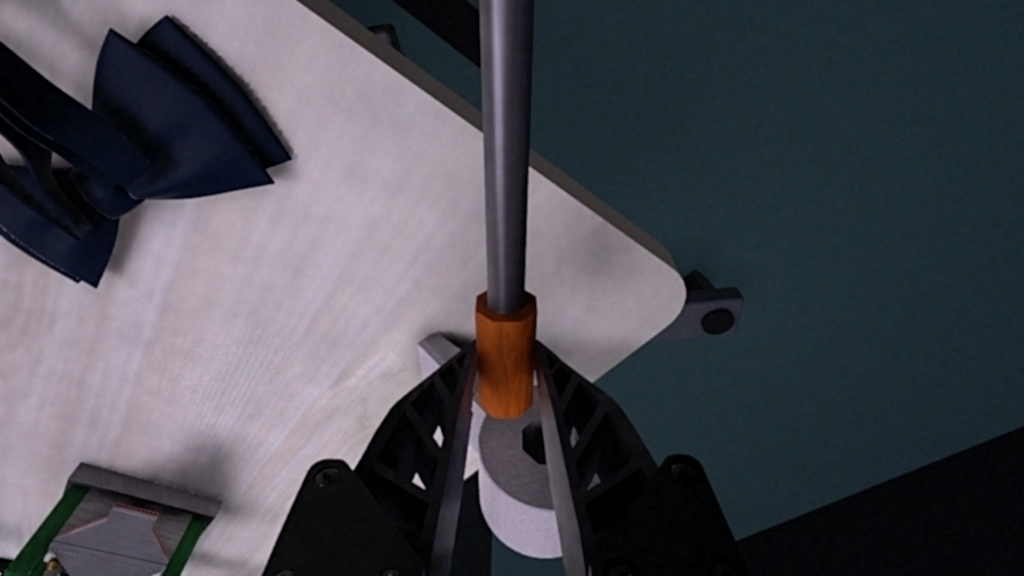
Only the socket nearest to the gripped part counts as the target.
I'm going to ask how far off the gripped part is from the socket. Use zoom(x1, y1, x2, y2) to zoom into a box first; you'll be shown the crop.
zoom(330, 210, 630, 510)
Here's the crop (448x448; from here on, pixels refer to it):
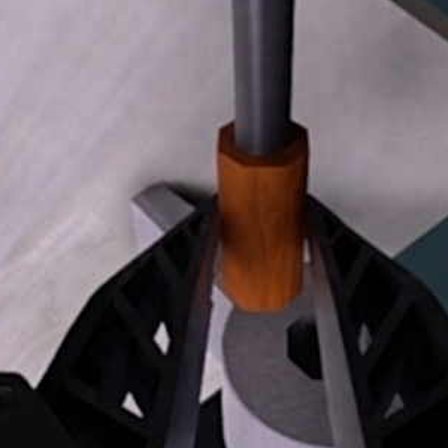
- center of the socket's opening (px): [326, 343]
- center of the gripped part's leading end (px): [262, 280]
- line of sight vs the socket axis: 33°
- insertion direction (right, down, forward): [-0.02, 0.77, 0.63]
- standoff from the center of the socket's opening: 27.3 mm
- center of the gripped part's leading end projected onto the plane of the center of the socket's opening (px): [261, 350]
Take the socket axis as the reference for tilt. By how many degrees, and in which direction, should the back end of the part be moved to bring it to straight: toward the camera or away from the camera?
4°, toward the camera
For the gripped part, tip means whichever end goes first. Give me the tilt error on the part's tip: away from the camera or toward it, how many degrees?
Toward the camera, 4°
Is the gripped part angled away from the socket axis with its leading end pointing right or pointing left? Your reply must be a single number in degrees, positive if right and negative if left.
1
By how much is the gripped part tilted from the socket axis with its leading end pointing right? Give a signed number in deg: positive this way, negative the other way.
1
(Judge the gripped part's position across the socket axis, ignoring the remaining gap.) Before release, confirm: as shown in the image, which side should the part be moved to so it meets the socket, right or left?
Right
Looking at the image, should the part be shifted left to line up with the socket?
No
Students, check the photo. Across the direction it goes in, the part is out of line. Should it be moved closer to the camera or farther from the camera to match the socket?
Farther
